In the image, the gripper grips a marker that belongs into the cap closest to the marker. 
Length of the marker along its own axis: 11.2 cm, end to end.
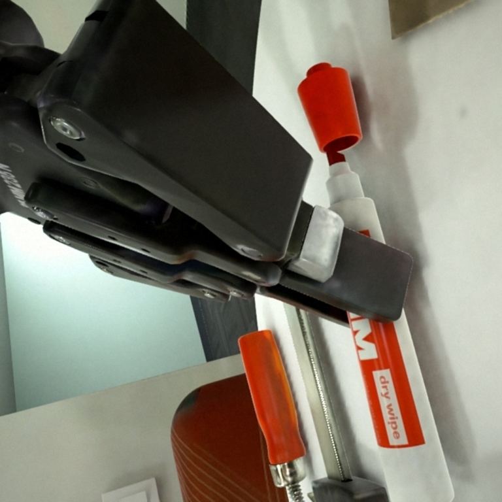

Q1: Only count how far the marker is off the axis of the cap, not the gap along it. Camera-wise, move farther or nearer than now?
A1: Nearer
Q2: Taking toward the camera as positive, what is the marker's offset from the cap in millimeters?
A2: -1.7 mm
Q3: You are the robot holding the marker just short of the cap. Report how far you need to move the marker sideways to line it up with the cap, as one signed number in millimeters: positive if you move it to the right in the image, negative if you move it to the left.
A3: +3.4 mm
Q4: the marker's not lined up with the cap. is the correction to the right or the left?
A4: to the right
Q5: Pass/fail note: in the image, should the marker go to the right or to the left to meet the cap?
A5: To the right
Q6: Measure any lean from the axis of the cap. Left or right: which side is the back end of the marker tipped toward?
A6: Left
